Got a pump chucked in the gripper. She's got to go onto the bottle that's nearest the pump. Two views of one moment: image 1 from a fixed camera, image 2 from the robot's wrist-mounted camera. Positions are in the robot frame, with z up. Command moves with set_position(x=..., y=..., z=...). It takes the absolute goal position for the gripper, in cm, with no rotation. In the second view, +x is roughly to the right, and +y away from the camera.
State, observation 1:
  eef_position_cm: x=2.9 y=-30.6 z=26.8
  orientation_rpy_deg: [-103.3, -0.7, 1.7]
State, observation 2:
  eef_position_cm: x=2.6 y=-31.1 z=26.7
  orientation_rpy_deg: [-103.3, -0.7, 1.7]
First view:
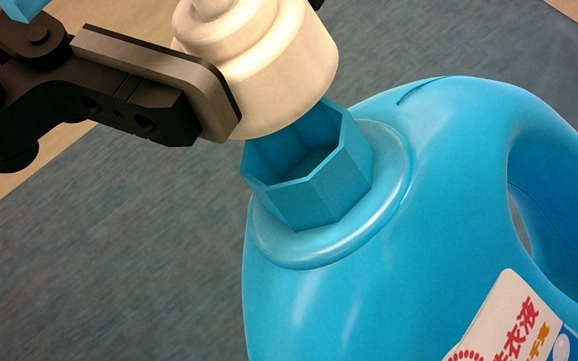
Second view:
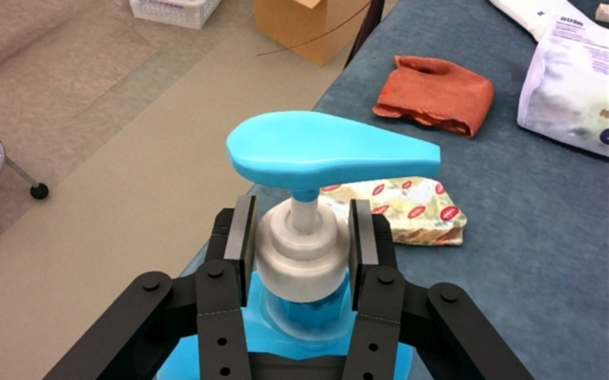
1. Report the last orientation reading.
[-103.3, -0.7, 1.7]
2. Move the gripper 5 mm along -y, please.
set_position(x=2.6, y=-31.6, z=26.7)
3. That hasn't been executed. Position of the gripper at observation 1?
x=2.9 y=-30.6 z=26.8
